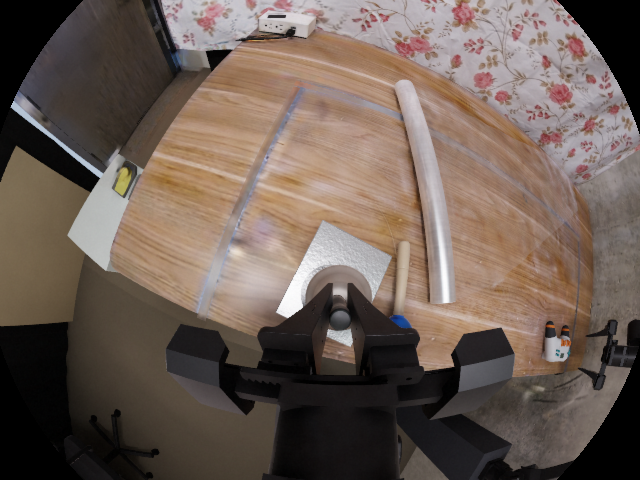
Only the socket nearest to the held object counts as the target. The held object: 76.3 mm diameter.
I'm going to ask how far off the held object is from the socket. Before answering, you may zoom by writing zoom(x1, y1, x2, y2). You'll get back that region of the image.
zoom(230, 190, 410, 370)
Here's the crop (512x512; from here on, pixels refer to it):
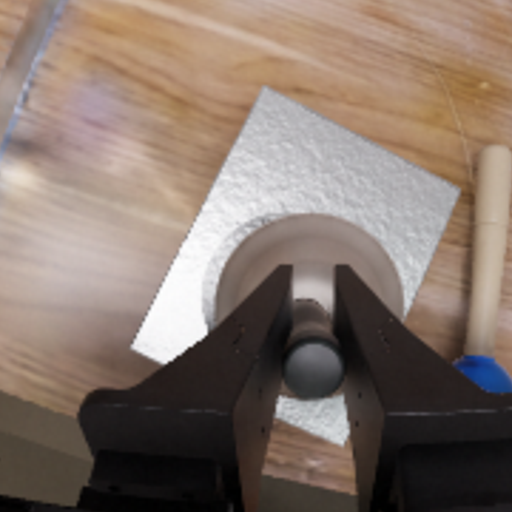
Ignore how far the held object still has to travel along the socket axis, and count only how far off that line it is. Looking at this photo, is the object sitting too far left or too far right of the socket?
It's sitting too far right.
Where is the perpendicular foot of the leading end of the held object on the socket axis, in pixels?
(301, 300)
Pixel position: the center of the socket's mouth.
(287, 297)
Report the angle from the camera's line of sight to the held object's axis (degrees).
6
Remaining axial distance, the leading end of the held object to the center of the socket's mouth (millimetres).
Unclear from nearly end-on: about 25 to 56 mm. A look from the side would help.
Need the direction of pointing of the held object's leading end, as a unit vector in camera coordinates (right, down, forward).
[0.08, 0.15, 0.99]
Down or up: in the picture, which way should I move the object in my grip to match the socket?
up
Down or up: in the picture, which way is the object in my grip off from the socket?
down
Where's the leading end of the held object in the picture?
(309, 307)
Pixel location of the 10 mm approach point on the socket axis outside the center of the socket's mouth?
(291, 297)
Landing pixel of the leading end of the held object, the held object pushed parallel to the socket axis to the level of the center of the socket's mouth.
(294, 303)
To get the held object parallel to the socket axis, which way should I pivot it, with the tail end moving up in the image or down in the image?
Up
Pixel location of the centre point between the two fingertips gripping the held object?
(317, 273)
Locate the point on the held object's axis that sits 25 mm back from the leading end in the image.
(310, 314)
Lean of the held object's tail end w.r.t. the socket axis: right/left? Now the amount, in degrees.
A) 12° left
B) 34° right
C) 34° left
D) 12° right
A
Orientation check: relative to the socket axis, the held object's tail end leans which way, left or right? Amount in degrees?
12° left
